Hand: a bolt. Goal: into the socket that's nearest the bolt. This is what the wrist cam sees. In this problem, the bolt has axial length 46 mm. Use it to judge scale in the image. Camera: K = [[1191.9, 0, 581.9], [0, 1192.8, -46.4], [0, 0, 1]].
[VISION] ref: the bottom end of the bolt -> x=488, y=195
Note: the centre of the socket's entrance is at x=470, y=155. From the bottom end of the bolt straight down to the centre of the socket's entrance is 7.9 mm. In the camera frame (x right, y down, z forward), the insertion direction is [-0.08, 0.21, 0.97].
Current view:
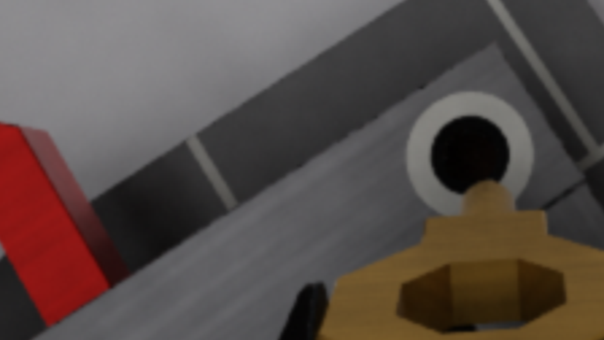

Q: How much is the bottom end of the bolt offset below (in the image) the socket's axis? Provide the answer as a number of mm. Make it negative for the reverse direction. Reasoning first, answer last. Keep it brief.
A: Leading end at x=488, y=195, socket at x=470, y=155
Gap along the axis ≈ 7.9 mm
Pushed straight in, it lands at x=487, y=196
Its miss has a component of 41.2 px toward the bottom of the picture
Scale that way ≈ 8.61 px/mm
Offset = 41.2 / 8.61 = 4.8 mm
Answer: +4.8
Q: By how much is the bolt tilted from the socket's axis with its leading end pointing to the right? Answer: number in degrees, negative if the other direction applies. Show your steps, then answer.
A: Leading end at x=488, y=195
30 mm back along its center line: x=484, y=313
If it were straight, that would be at x=490, y=189
The difference has a component of 4.1 px to the left
At about 11.57 px/mm, that's 4.1 / 11.57 = 0.4 mm
Its rear end leans asin(0.4 / 30) = 1° that way, so its leading end points to the right
Answer: +1
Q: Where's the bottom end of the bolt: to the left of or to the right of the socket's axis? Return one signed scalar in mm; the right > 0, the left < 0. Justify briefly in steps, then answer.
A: Leading end at x=488, y=195, socket at x=470, y=155
Gap along the axis ≈ 7.9 mm
Pushed straight in, it lands at x=487, y=196
Its miss has a component of 18.6 px to the right
Scale that way ≈ 8.5 px/mm
Offset = 18.6 / 8.5 = 2.2 mm
Answer: +2.2
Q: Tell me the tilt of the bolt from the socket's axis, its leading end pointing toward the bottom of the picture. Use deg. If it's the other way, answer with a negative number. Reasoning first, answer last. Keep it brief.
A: Leading end at x=488, y=195
30 mm back along its center line: x=484, y=313
If it were straight, that would be at x=490, y=189
The difference has a component of 124.9 px toward the bottom of the picture
At about 11.9 px/mm, that's 124.9 / 11.9 = 10.5 mm
Its rear end leans asin(10.5 / 30) = 20° that way, so its leading end points toward the top of the picture
Answer: -20
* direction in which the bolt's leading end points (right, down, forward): [-0.07, -0.14, 0.99]
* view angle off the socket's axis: 3 deg
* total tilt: 21 deg
